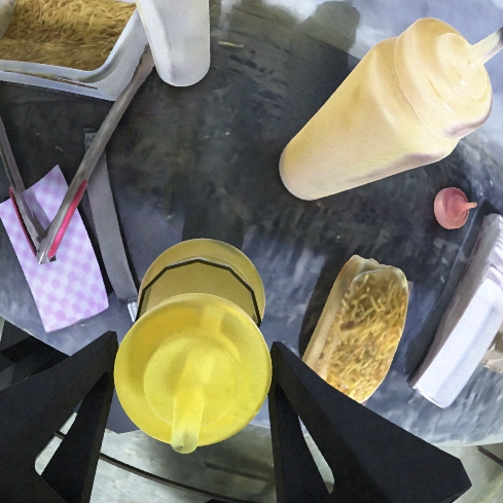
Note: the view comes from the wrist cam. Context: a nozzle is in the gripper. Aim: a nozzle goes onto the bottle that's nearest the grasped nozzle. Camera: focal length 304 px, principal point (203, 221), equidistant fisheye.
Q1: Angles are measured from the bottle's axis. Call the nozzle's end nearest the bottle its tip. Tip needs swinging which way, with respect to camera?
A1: Toward the camera.
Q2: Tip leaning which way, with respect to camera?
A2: Away from the camera.
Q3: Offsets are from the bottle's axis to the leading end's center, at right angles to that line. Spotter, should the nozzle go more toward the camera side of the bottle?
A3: Yes
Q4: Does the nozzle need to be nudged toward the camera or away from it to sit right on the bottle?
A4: Toward it
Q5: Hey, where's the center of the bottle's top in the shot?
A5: (198, 322)
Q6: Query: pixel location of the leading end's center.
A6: (193, 365)
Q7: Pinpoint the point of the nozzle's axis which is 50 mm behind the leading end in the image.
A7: (185, 436)
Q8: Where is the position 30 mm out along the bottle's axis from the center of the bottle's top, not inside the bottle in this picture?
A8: (193, 348)
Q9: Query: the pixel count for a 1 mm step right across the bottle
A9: 2.5
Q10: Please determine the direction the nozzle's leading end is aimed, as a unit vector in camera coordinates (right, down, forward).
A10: [0.00, 0.13, 0.99]
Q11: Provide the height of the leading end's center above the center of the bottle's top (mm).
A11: 10 mm
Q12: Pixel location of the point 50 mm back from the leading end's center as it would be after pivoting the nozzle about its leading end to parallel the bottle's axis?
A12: (180, 448)
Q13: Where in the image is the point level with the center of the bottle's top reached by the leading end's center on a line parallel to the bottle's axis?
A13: (195, 356)
